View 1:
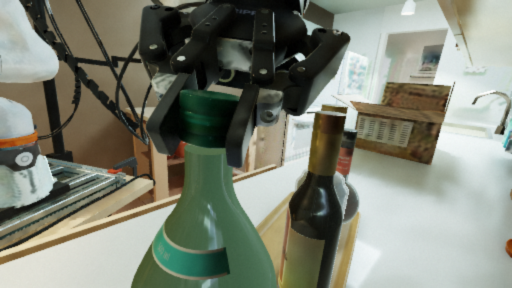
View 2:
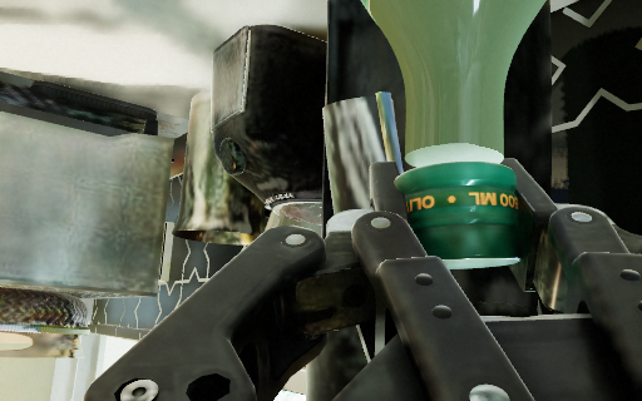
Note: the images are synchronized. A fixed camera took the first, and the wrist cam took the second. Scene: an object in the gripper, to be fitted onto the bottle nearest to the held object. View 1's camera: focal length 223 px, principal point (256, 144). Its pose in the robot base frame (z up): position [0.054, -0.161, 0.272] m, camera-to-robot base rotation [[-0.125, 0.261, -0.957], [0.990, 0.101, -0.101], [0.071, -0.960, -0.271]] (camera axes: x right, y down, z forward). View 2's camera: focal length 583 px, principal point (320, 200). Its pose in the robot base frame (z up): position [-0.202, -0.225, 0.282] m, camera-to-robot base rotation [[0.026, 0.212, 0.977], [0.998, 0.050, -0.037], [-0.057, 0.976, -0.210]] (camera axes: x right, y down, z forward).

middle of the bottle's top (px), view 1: (209, 147)
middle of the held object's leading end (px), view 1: (209, 139)
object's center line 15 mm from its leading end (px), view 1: (212, 110)
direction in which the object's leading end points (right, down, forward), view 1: [-0.15, 0.95, 0.29]
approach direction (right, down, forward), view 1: [-0.07, 0.96, 0.27]
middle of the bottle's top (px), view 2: (453, 159)
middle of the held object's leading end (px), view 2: (452, 175)
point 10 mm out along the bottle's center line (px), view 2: (453, 196)
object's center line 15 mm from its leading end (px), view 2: (457, 232)
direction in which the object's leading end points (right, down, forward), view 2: [-0.02, -0.98, 0.20]
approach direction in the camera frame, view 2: [0.06, -0.98, 0.21]
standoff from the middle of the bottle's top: 4.4 mm
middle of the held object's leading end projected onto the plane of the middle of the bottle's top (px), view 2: (453, 159)
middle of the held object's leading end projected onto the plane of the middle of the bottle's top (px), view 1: (209, 147)

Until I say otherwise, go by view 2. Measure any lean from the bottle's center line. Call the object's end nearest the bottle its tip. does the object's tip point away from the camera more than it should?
no

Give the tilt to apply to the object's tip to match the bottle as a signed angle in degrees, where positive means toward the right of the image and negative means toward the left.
+4°

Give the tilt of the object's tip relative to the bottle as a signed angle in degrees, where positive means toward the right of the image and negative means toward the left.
-4°
